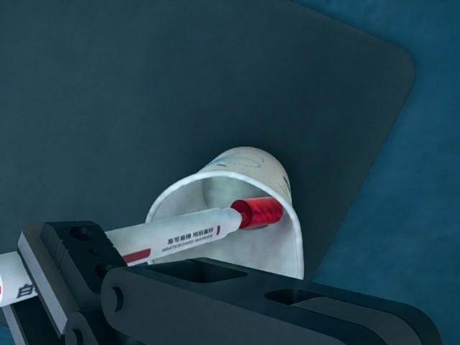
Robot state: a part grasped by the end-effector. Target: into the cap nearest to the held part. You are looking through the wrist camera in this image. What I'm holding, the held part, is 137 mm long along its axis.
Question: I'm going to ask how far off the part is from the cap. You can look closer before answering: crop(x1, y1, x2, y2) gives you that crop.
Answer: crop(200, 170, 300, 270)
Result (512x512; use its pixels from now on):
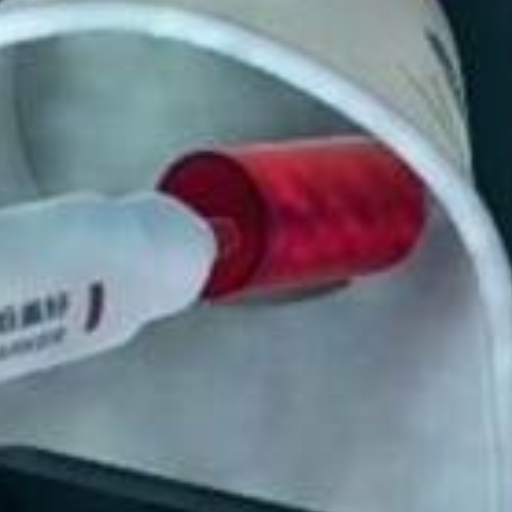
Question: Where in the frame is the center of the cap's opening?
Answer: (206, 225)
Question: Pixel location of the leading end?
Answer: (228, 234)
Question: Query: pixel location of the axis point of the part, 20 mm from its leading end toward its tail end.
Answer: (116, 263)
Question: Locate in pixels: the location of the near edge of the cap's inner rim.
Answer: (258, 218)
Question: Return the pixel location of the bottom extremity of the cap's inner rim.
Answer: (215, 290)
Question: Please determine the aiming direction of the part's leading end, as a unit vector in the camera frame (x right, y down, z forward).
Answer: [0.55, -0.05, 0.83]
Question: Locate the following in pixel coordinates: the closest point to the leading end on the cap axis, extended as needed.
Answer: (181, 228)
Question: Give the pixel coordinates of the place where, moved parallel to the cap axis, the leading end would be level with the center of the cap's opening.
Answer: (253, 231)
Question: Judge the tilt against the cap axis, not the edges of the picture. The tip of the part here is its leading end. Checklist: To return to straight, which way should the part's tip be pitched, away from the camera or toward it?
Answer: The tip should be pitched 4.5° toward the camera.
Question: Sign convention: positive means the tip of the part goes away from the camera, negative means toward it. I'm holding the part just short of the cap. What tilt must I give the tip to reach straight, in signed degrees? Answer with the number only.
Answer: -4.5
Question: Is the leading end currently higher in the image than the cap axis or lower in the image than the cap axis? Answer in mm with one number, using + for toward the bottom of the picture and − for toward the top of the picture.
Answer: 1.3
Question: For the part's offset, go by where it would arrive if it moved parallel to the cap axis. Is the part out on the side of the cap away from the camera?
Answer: No
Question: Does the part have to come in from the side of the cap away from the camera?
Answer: No
